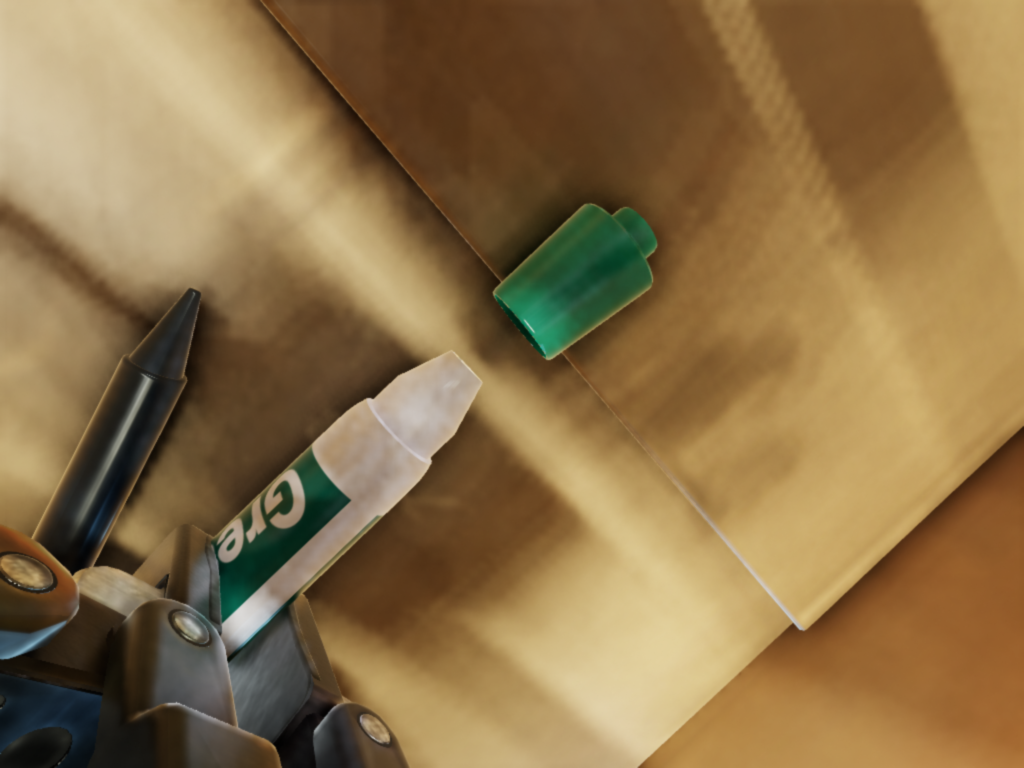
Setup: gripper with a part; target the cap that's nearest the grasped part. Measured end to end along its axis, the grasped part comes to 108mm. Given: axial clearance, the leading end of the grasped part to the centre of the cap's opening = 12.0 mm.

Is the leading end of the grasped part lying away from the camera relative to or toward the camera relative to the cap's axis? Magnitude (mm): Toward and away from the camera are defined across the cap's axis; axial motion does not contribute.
Hard to tell from this view: somewhere between 3.0 mm toward and 7.0 mm away. A closer look or another angle would help.
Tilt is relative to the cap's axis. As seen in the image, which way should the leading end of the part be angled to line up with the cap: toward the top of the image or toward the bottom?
bottom
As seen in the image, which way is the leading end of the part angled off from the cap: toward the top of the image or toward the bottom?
top
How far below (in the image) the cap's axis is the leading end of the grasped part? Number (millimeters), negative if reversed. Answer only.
-0.6
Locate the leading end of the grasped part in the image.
(467, 366)
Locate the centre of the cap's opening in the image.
(520, 326)
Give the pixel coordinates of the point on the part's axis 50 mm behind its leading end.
(263, 560)
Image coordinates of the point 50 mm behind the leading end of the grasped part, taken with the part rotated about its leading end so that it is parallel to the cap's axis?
(249, 546)
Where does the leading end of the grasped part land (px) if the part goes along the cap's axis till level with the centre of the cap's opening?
(518, 323)
